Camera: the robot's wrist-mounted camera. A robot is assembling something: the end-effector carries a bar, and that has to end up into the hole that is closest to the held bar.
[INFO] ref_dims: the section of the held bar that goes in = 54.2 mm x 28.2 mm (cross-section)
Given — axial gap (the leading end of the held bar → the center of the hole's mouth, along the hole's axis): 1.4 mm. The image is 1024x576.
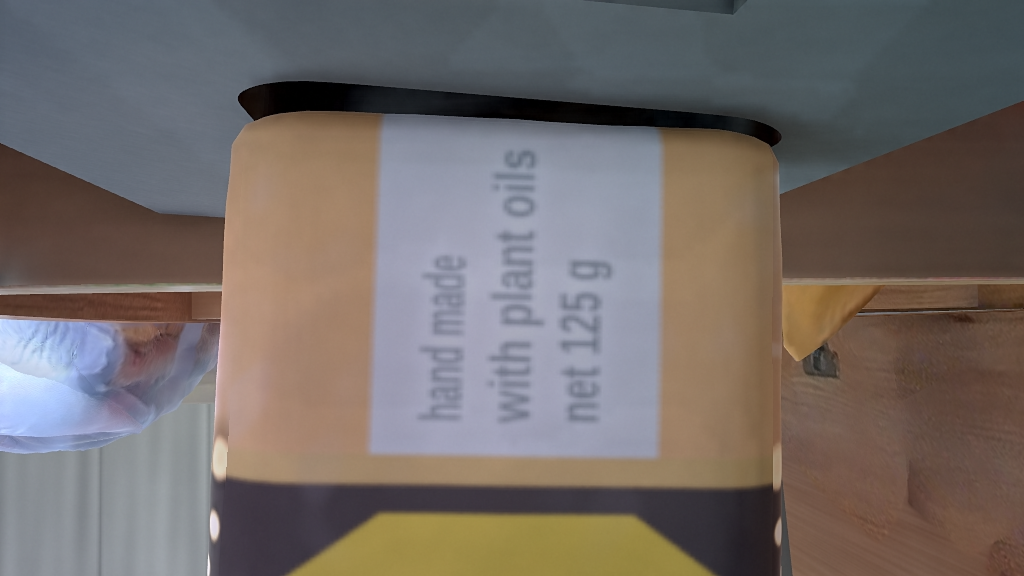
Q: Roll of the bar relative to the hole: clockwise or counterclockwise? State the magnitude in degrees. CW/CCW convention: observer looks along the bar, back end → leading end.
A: Counterclockwise, 3°

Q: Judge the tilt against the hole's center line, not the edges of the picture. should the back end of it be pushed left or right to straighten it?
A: left

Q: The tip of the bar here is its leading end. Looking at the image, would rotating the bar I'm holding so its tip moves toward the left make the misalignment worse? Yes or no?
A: Yes

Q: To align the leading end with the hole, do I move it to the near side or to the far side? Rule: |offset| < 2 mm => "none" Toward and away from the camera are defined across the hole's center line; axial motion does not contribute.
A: Far side

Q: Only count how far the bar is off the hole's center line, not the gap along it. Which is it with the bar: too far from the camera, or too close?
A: Too close to the camera, 6 mm.

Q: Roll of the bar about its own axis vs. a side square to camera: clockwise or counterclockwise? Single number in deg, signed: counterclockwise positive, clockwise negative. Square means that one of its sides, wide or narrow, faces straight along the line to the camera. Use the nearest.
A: -3
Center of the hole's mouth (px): (510, 137)
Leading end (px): (507, 137)
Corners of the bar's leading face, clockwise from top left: (232, 93), (787, 116), (707, 169), (291, 154)
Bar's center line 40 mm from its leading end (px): (498, 523)
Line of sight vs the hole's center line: 76°
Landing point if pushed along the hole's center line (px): (508, 124)
